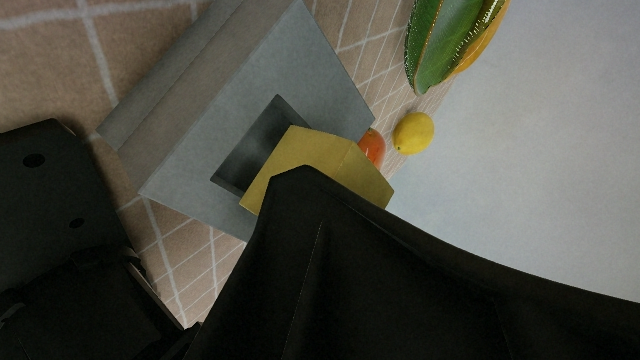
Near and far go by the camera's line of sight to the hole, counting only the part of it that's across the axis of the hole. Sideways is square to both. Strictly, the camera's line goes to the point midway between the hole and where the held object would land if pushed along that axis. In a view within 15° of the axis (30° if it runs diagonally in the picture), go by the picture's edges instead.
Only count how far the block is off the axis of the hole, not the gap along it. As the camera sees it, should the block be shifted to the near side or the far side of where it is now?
the near side

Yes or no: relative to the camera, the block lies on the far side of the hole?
Yes

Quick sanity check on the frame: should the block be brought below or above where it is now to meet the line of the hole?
Above

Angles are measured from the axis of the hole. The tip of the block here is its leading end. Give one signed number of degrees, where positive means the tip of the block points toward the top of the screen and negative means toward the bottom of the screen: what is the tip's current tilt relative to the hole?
-7.9

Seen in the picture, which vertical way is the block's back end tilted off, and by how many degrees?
Up, 7.9°

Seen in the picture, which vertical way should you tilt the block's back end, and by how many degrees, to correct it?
Down, 7.9°
